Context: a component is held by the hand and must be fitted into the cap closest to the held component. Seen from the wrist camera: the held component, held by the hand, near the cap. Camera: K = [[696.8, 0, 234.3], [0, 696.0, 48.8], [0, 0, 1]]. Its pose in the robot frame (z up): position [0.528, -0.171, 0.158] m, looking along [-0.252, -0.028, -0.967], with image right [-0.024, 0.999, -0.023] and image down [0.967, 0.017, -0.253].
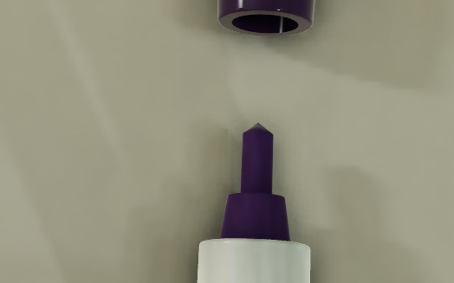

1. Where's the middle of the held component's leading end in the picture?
(258, 122)
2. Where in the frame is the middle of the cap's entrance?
(265, 24)
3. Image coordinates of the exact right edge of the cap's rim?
(298, 25)
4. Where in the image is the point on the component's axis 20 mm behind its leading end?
(254, 250)
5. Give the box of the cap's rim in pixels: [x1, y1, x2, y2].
[231, 14, 298, 33]
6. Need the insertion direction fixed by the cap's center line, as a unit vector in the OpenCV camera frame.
[0.06, -0.97, 0.24]
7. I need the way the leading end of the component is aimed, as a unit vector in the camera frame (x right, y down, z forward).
[0.04, -0.93, 0.35]
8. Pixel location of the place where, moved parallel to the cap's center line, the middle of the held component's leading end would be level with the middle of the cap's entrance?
(263, 23)
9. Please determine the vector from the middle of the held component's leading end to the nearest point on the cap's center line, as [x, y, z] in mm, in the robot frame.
[0.0, 0.3, -0.2]
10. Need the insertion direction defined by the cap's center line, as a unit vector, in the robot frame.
[-1.00, 0.03, 0.01]
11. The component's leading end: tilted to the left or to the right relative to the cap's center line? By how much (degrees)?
Left, 1 deg
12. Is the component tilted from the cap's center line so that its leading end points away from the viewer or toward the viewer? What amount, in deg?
Away, 7 deg
